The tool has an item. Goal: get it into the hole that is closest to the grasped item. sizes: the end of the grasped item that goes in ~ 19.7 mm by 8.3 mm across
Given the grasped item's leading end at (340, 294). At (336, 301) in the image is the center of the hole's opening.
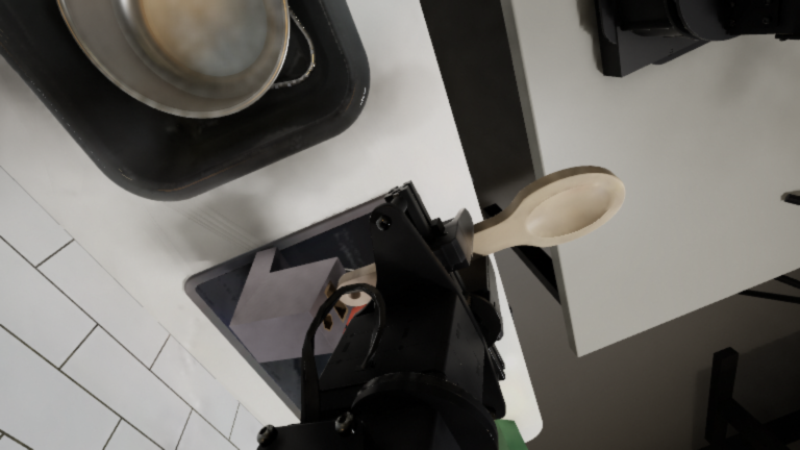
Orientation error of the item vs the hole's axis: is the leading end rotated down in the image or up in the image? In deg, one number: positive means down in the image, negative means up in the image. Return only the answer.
8.9

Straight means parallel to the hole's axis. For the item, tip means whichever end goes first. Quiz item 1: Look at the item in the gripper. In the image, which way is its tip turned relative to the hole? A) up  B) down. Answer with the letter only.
B

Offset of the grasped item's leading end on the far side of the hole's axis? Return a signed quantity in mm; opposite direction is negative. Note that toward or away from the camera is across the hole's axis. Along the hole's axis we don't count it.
0

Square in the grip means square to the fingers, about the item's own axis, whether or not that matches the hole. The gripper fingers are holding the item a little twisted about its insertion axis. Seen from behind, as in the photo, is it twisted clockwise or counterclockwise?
Counterclockwise

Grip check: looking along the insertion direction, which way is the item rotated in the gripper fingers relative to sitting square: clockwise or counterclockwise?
Counterclockwise

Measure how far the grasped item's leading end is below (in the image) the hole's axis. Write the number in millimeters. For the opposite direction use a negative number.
-3

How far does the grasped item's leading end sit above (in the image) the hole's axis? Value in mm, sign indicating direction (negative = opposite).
3

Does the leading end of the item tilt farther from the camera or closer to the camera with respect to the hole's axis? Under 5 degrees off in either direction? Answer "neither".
neither
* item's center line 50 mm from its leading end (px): (418, 264)
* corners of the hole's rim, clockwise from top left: (331, 283), (346, 308), (342, 319), (326, 293)
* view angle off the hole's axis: 59.0 degrees
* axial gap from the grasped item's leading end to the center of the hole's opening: 3 mm
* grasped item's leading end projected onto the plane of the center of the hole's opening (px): (335, 295)
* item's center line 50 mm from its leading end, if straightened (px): (422, 278)
